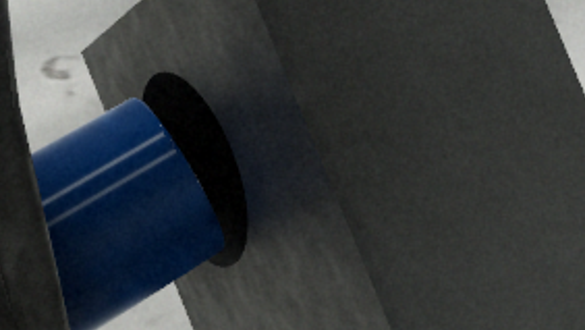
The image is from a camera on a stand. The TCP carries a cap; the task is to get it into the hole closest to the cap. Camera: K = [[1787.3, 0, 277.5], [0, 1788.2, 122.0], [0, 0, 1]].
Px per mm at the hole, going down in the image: 12.3
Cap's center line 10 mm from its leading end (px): [70, 235]
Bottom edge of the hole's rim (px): [228, 266]

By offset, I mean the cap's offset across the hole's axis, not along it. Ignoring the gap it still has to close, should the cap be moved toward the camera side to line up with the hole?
No

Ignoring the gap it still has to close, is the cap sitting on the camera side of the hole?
Yes
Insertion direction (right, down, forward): [0.83, -0.31, 0.45]
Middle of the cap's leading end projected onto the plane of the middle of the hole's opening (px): [206, 162]

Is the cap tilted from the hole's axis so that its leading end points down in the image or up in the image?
Up

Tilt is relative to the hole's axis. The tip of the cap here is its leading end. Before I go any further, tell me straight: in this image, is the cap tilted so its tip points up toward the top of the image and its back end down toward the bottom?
Yes
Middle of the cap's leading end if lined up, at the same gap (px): [166, 179]
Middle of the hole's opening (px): [192, 170]

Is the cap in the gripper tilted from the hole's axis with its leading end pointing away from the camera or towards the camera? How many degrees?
Towards, 16 degrees

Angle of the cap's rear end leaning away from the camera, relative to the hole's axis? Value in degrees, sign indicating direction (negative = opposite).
+16
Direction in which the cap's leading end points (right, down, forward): [0.85, -0.49, 0.19]
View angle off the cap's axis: 82 degrees
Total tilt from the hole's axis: 18 degrees
